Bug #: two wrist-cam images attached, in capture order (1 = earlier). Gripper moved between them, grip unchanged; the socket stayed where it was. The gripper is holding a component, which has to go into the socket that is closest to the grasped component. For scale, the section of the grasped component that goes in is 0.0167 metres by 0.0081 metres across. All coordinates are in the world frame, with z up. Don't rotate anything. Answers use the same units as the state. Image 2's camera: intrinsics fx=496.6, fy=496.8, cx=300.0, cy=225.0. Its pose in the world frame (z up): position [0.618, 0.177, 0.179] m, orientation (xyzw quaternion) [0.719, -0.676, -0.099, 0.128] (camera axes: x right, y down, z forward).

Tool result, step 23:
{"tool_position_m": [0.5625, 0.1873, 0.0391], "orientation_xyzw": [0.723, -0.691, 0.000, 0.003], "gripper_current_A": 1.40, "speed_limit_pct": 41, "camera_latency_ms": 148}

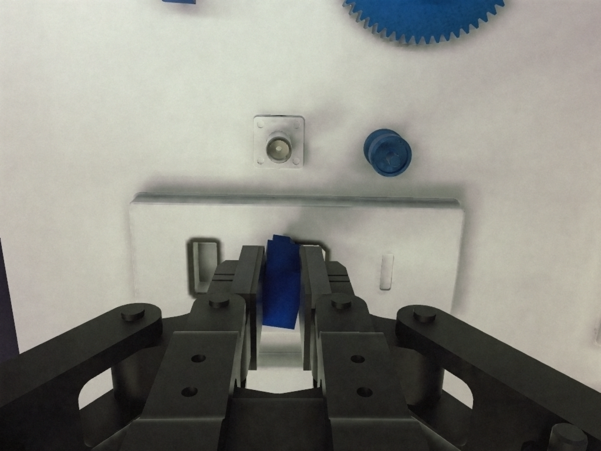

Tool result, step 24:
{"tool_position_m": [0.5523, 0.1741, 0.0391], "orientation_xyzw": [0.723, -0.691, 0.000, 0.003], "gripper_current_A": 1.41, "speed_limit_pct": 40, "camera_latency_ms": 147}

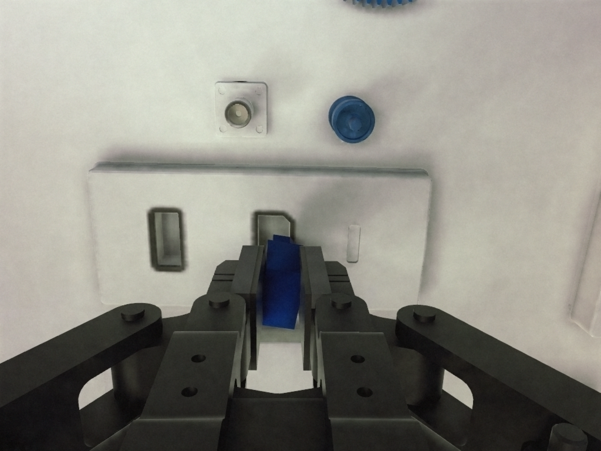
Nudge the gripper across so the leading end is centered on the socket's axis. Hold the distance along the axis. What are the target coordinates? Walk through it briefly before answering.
Now at [0.5523, 0.1741, 0.0391]
Move by [0.0038, 0.0026, 0.0000]
x: 0.5523 + 0.0038 = 0.5561
y: 0.1741 + 0.0026 = 0.1767
z: 0.0391 + 0.0000 = 0.0391
Answer: [0.5561, 0.1767, 0.0391]

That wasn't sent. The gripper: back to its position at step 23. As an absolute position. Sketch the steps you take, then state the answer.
Now at [0.5523, 0.1741, 0.0391]
Move by [0.0102, 0.0132, 0.0000]
x: 0.5523 + 0.0102 = 0.5625
y: 0.1741 + 0.0132 = 0.1873
z: 0.0391 + 0.0000 = 0.0391
Answer: [0.5625, 0.1873, 0.0391]
